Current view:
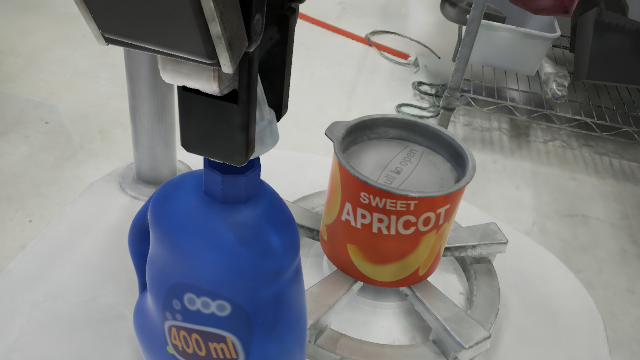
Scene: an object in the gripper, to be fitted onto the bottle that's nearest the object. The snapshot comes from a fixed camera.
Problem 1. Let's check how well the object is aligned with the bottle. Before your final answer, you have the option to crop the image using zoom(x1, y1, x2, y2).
zoom(180, 70, 310, 200)
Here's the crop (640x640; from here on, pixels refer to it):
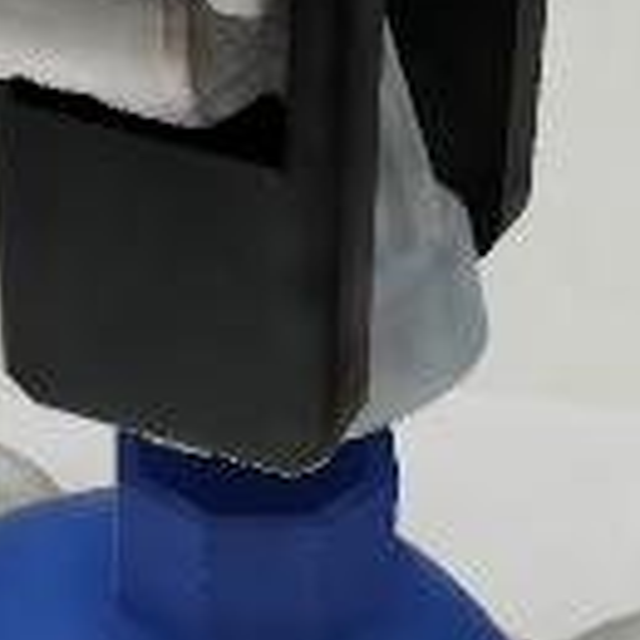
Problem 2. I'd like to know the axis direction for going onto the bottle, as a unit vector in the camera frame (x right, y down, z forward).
[-0.13, 0.79, 0.60]
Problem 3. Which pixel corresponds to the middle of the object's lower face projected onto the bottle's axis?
(261, 365)
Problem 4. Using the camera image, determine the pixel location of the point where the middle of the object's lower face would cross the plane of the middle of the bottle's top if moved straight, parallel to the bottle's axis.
(301, 444)
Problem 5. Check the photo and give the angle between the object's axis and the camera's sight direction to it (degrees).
65°
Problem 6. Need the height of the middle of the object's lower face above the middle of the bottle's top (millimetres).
6.2 mm
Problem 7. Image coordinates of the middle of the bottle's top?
(258, 442)
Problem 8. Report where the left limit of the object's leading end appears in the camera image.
(118, 400)
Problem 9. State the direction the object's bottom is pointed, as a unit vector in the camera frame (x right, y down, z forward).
[0.15, 0.85, 0.50]
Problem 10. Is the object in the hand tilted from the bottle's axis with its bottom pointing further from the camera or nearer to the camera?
Nearer
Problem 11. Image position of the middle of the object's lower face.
(305, 367)
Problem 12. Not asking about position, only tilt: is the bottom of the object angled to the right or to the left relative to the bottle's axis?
Right
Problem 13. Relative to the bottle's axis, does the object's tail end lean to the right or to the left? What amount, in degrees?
Left, 15°
